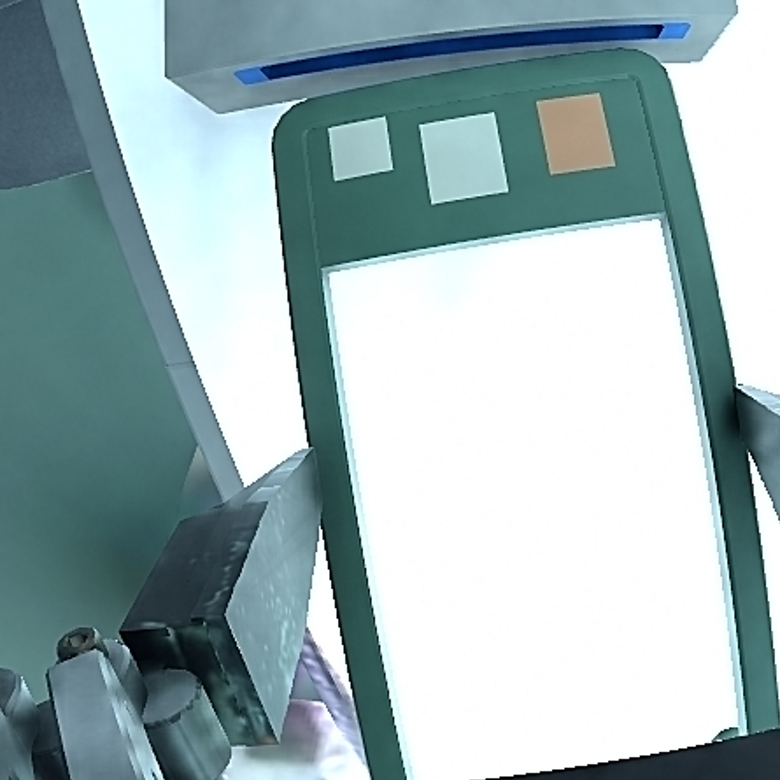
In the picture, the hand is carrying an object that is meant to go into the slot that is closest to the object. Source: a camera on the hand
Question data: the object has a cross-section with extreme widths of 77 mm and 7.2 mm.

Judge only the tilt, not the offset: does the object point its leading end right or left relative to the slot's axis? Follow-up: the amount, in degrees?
Left, 4 deg

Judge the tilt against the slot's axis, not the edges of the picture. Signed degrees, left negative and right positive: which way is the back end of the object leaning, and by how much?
+4°

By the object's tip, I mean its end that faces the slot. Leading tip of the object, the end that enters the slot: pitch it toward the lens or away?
Toward the lens

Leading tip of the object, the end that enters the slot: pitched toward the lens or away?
Away

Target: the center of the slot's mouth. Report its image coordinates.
(460, 45)

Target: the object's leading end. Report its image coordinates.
(465, 74)

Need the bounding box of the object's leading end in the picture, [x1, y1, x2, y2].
[286, 43, 643, 115]

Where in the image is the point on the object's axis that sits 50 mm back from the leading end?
(507, 323)

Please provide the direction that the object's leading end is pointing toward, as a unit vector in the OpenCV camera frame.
[-0.16, -0.99, 0.04]

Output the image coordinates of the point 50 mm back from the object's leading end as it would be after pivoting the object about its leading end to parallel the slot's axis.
(490, 329)

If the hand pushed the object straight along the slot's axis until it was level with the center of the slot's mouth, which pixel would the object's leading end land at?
(462, 48)

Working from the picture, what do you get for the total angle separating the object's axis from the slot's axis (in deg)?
10 deg
